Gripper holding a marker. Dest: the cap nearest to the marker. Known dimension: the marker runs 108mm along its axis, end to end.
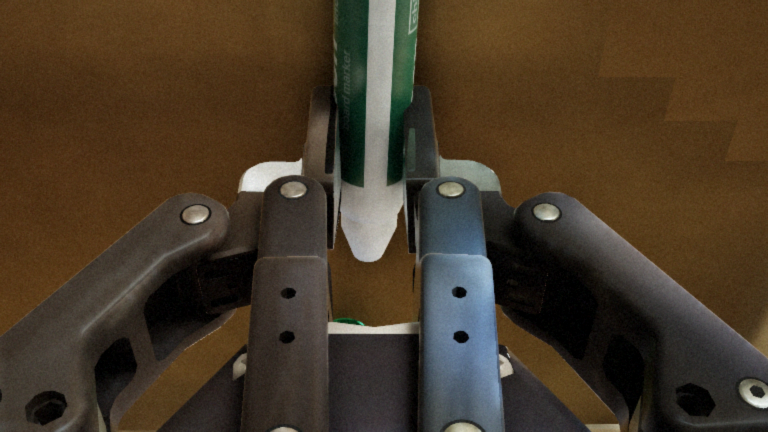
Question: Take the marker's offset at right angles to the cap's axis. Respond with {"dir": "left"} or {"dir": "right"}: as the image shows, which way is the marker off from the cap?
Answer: {"dir": "right"}
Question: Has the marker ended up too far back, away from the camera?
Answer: No
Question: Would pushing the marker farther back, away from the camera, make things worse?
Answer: No
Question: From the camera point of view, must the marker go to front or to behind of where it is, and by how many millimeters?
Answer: To behind, 3 mm
